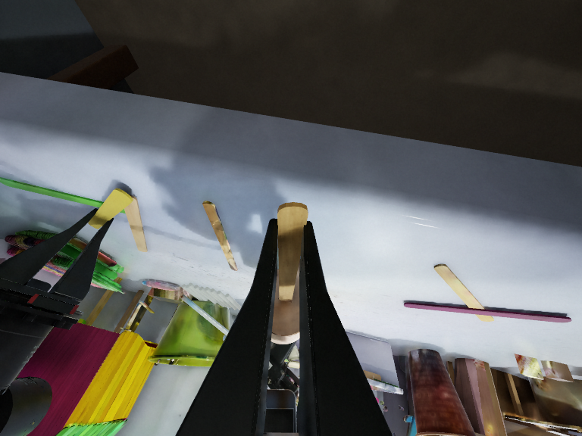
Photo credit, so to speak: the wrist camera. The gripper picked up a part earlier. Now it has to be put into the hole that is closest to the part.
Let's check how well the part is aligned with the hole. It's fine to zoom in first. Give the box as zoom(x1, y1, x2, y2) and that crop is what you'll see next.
zoom(230, 240, 330, 340)
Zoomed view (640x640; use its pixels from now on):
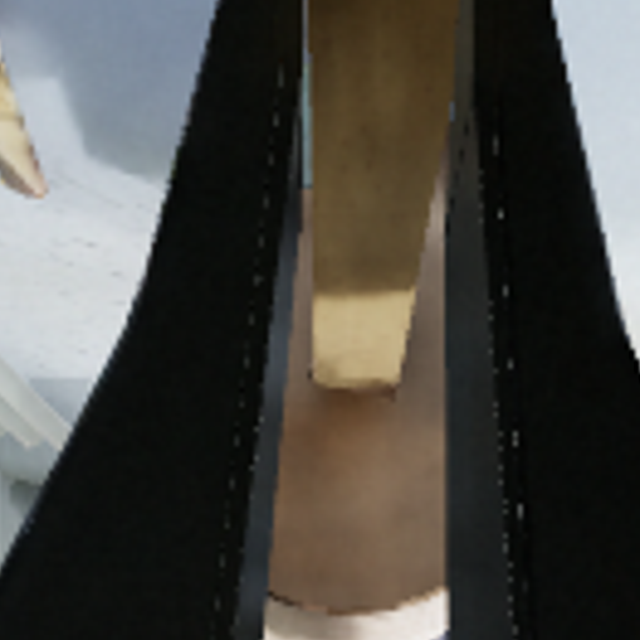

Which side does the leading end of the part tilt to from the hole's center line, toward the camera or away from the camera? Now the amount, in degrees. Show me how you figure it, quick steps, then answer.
If it were straight, the part would be seen about 15° from end-on
It's seen about 12° from end-on
Its back end leans 15 - 12 = 3° toward the camera, so its leading end points away from the camera
=> 3° away

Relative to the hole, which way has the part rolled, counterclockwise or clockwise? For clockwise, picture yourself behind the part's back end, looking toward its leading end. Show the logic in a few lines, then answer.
Across its leading end, its midline runs from (326, 380) to (385, 379)
Matched to the hole, that would run from (327, 372) to (385, 387)
So it's rolled about 15° counterclockwise
=> Counterclockwise

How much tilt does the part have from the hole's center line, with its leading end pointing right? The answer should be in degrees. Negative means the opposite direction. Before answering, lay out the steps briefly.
Leading end at (356, 380)
50 mm back along its center line: (365, 270)
If it were straight, that would be at (370, 249)
The difference has a component of 3.2 px left
At about 9.61 px/mm, that's 3.2 / 9.61 = 0.3 mm
Its back end leans asin(0.3 / 50) = 0° that way
=> 0

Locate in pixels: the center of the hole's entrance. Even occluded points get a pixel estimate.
(353, 379)

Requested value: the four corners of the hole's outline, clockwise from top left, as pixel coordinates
(313, 358), (398, 380), (393, 400), (308, 378)

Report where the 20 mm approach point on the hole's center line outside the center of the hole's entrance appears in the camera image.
(358, 334)

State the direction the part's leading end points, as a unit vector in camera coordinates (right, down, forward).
[-0.04, 0.53, 0.84]

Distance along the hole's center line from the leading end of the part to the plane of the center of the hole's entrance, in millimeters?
0.9 mm

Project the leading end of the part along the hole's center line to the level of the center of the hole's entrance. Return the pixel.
(356, 382)
